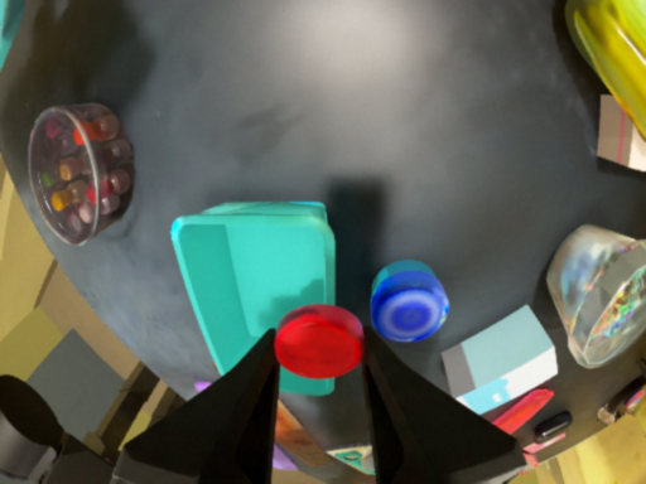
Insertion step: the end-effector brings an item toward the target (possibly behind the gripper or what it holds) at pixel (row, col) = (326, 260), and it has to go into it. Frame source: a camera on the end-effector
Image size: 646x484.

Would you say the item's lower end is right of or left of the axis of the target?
Right
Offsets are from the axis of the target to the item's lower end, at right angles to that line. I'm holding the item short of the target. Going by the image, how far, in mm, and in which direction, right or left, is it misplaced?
26 mm, right
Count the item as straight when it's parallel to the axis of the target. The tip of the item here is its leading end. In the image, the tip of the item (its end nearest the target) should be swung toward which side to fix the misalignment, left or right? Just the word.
right
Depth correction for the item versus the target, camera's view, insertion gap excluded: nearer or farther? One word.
farther
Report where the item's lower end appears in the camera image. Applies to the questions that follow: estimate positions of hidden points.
(319, 336)
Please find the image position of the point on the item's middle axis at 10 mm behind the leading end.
(319, 354)
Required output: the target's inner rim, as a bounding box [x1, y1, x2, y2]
[174, 223, 327, 393]
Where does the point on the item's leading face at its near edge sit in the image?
(332, 304)
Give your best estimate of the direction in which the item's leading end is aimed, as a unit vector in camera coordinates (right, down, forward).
[-0.02, -0.46, 0.89]
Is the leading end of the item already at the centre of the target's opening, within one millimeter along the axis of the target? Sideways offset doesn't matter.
No
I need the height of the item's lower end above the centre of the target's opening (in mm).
9 mm
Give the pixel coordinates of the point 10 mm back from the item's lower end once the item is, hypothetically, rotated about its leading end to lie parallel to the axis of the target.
(316, 354)
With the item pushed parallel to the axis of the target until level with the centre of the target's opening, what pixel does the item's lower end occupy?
(321, 322)
